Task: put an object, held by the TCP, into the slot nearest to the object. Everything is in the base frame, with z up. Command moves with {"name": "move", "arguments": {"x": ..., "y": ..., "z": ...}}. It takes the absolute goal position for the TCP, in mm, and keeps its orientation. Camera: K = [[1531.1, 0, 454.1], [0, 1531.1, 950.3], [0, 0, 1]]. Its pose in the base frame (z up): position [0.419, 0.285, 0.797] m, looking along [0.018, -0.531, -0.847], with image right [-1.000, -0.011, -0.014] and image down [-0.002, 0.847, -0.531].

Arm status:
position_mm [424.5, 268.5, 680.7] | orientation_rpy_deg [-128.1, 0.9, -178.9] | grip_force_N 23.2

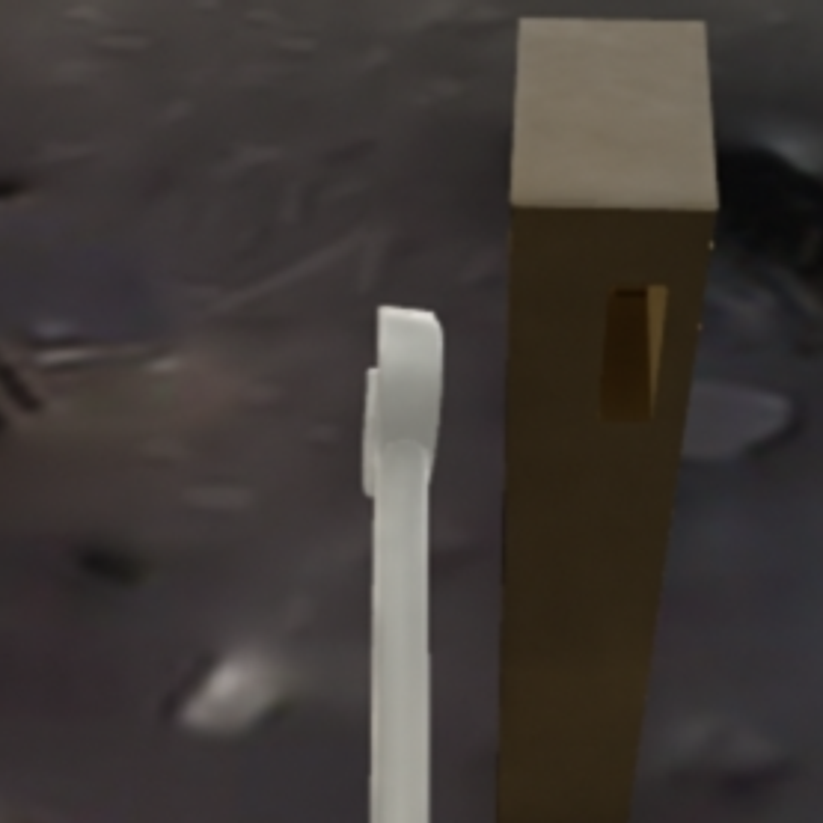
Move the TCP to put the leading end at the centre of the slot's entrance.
{"name": "move", "arguments": {"x": 402.2, "y": 255.1, "z": 669.0}}
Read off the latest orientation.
[-128.1, 0.9, -178.9]
